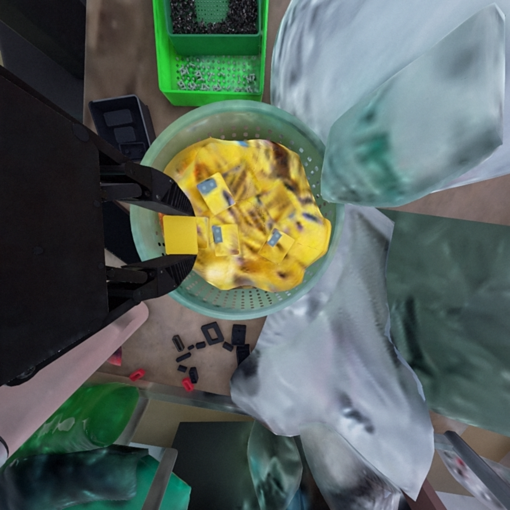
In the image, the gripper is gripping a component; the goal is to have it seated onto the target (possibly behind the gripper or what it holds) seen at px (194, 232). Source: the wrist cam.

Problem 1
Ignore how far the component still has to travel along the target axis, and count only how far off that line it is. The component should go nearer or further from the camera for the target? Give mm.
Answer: Nearer, 3.3 mm.
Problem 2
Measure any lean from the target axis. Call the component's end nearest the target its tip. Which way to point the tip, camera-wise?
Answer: Toward the camera.
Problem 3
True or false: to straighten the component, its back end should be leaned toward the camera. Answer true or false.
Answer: false
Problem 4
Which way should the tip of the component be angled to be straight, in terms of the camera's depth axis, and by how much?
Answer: Toward the camera, 9°
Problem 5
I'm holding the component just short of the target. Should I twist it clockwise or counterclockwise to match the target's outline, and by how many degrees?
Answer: Clockwise, 4 degrees.
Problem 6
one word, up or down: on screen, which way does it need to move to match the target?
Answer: down
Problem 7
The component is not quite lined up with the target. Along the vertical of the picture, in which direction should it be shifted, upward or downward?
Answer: Downward
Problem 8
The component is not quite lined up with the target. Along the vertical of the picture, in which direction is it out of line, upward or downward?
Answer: Upward
